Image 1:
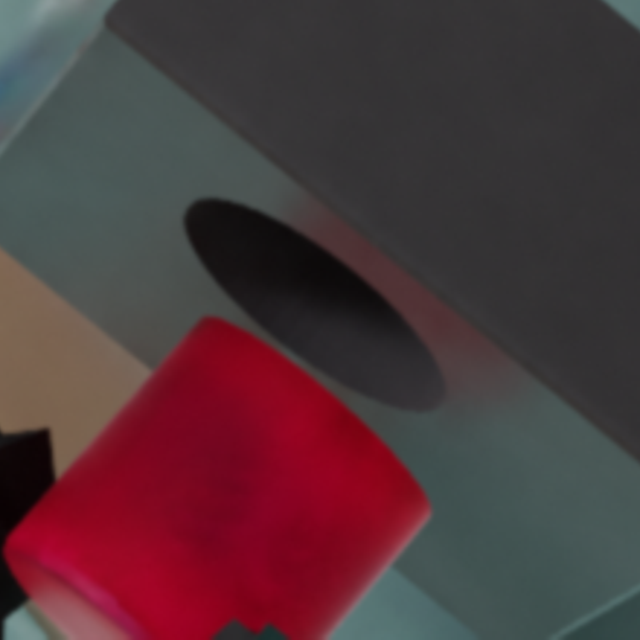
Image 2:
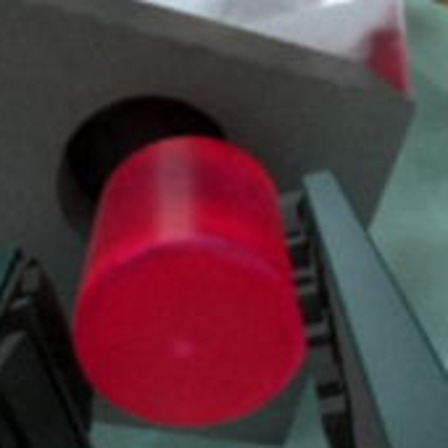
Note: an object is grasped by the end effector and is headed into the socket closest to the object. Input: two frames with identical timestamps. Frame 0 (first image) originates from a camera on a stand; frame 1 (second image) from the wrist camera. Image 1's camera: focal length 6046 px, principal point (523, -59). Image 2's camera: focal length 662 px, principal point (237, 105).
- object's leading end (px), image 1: (315, 417)
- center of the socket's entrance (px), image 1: (313, 305)
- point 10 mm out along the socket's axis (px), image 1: (250, 386)
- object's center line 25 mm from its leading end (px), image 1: (139, 617)
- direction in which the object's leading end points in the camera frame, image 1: [0.64, -0.72, 0.27]
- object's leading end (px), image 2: (188, 216)
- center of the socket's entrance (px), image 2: (148, 182)
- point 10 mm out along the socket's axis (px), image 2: (149, 209)
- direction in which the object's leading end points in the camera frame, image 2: [-0.07, -0.39, 0.92]
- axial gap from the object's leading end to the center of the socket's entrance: 8 mm
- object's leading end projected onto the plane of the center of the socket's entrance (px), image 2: (185, 194)
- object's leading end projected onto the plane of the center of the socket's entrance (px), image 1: (366, 351)
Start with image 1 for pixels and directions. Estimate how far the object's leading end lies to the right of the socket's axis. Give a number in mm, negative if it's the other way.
7
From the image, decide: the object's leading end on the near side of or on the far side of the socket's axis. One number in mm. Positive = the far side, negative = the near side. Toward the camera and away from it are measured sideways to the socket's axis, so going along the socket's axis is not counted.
1
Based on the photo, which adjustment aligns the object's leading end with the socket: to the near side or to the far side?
near side
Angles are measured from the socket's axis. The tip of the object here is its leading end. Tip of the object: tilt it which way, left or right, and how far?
3° to the left
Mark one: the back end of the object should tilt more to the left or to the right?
right
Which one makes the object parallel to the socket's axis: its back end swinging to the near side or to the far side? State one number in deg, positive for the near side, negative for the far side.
6
